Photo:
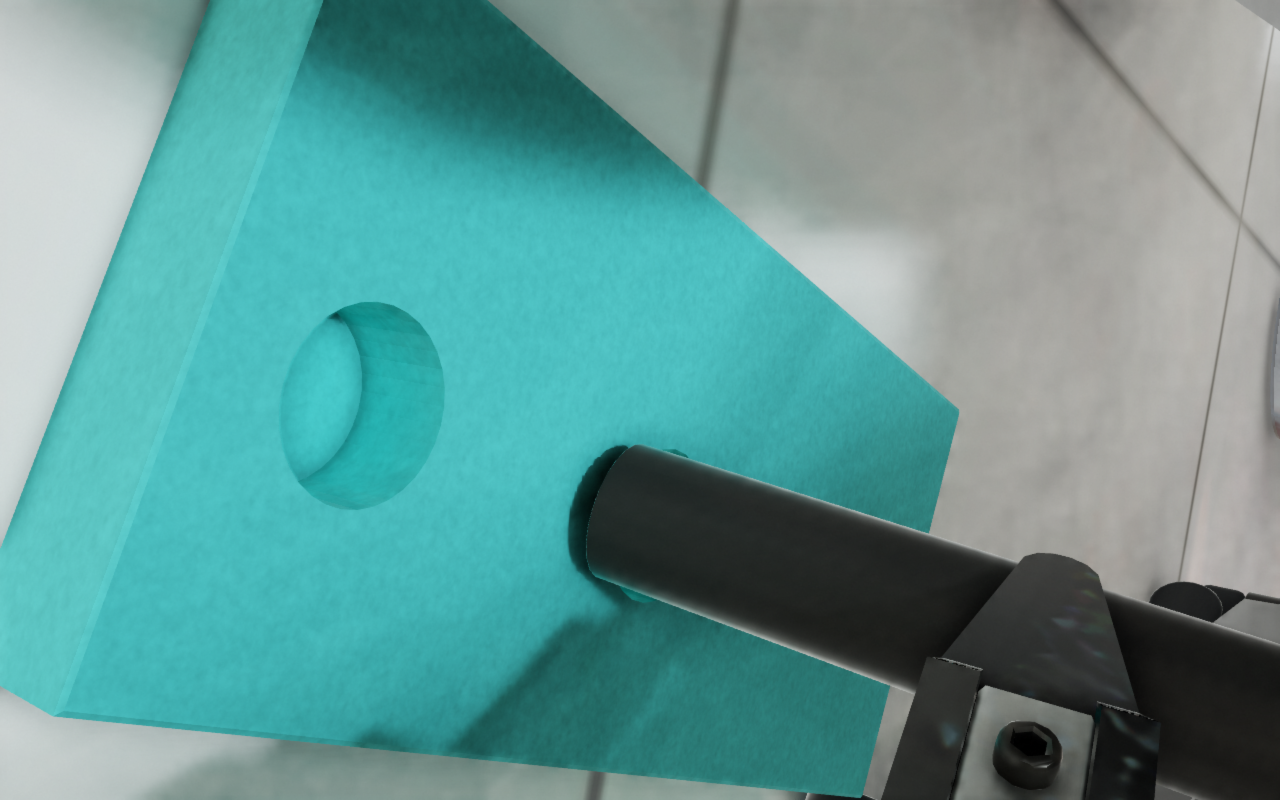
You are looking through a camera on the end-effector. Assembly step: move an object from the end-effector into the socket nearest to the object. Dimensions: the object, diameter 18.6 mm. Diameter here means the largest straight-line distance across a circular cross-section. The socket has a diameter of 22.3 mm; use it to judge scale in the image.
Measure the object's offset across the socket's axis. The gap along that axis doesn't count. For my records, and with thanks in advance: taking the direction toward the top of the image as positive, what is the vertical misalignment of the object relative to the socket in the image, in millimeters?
+0.8 mm
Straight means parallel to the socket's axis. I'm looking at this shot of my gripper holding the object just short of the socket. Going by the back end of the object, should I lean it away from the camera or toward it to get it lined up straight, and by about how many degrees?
Toward the camera, 14°
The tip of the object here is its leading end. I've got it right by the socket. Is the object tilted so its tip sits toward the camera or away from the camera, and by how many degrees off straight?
Tip toward the camera, 14°
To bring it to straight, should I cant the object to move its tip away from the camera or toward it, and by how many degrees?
Tip away from the camera, 14°
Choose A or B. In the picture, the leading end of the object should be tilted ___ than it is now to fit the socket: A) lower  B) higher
A
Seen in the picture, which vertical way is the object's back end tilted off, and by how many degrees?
Down, 5°
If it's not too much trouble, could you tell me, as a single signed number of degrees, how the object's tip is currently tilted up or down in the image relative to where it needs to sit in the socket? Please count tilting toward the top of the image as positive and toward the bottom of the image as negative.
+5°
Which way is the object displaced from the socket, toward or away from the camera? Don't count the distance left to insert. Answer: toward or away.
toward
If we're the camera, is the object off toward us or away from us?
toward us
